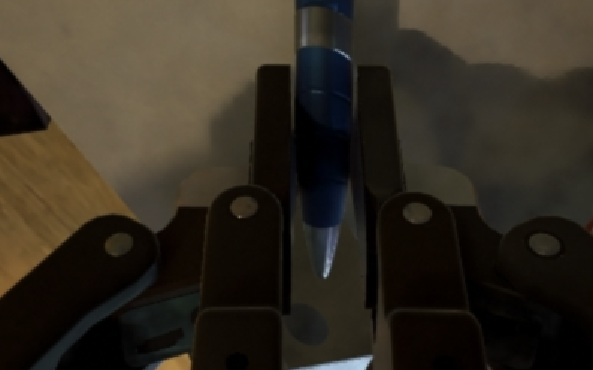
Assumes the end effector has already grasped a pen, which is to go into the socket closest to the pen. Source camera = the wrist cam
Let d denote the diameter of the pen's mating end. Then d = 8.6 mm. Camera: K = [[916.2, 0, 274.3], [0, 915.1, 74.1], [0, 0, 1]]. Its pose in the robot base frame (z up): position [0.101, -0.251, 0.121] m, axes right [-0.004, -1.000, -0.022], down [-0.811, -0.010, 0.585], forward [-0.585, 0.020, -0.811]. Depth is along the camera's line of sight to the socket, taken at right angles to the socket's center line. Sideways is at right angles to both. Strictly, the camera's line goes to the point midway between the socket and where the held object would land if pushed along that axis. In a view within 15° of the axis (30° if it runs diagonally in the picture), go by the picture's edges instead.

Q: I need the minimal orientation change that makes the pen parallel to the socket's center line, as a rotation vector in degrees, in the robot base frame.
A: [-4, -8, -25]
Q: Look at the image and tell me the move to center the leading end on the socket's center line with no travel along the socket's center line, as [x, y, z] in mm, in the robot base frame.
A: [-0.1, -0.2, 6.9]
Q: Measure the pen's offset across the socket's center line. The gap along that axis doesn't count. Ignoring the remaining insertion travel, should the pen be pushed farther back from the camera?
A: No.
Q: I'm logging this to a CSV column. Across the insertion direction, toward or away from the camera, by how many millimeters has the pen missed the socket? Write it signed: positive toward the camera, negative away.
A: -6.1
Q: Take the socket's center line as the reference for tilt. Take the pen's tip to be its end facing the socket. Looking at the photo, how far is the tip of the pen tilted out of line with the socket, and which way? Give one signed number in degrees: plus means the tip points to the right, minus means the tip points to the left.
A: 26°
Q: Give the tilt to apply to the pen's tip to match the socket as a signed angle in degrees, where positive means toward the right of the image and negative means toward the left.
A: -26°
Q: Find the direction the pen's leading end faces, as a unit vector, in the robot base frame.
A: [-0.99, -0.01, 0.15]
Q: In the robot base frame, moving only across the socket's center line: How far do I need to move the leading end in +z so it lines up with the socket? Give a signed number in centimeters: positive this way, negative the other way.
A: 0.69
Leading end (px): (321, 275)
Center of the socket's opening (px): (306, 324)
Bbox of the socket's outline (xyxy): [283, 303, 328, 345]
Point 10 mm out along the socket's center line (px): (327, 295)
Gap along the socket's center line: 0.78 cm
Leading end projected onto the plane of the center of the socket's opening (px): (305, 297)
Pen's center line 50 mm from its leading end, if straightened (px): (443, 103)
